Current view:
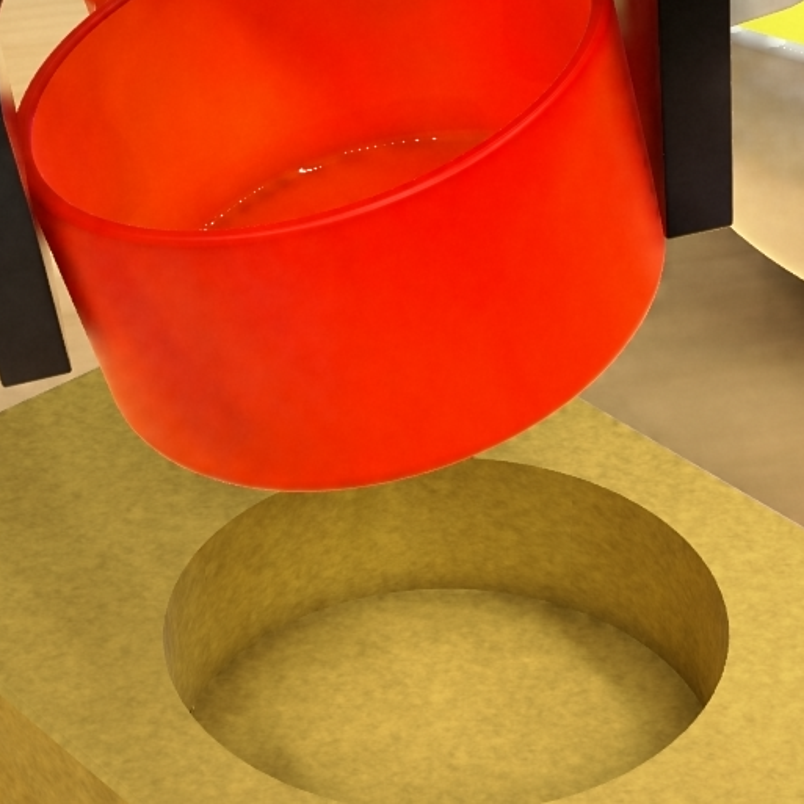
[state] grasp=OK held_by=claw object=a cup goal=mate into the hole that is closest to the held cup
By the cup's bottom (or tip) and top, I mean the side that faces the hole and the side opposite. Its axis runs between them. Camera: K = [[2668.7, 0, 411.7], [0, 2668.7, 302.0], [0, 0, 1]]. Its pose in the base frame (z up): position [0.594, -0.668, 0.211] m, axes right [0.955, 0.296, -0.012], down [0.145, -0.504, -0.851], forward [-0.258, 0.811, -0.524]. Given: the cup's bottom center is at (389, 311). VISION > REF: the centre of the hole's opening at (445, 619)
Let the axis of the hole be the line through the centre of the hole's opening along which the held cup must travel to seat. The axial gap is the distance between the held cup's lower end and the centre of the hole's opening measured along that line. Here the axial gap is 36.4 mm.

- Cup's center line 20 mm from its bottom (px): (340, 161)
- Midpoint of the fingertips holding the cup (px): (356, 278)
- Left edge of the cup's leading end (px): (123, 368)
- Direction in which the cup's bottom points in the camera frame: [0.25, 0.78, 0.57]
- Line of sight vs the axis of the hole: 51.6°
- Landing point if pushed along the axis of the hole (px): (395, 581)

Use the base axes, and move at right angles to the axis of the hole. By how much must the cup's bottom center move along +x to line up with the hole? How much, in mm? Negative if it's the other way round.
+7.5

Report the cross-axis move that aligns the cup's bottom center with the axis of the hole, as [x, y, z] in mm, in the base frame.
[7.5, -5.1, 0.0]

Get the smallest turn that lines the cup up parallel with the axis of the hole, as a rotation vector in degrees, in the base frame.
[-8, 12, 0]

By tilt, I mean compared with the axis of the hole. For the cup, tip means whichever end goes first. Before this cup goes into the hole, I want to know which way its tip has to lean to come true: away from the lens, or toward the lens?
Toward the lens

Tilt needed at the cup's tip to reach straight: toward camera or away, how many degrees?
Toward, 4.5°

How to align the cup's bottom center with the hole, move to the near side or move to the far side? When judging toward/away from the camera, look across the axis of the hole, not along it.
Near side

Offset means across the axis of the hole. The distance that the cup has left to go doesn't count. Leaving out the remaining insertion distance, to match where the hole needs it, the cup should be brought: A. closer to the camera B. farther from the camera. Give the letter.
A

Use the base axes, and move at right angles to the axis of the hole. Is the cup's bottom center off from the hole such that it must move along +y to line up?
No
